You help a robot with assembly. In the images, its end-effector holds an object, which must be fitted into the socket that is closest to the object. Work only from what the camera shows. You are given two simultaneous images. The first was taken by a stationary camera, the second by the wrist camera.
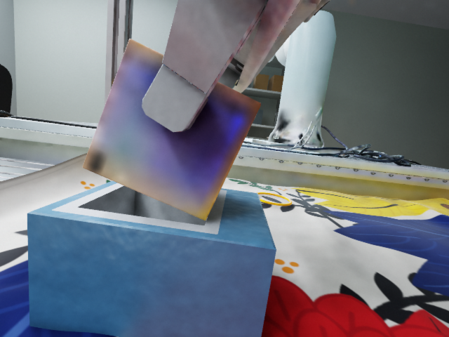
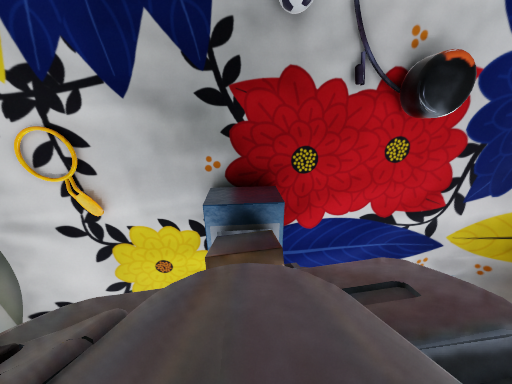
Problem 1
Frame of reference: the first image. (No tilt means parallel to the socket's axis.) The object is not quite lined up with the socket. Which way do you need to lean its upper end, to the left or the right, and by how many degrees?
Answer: To the left, 17°
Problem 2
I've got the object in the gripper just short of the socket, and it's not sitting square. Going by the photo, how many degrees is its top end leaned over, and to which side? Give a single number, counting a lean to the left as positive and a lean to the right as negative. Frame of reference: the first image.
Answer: -17°
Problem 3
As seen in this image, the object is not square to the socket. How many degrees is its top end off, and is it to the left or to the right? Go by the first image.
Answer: 17 degrees, to the right
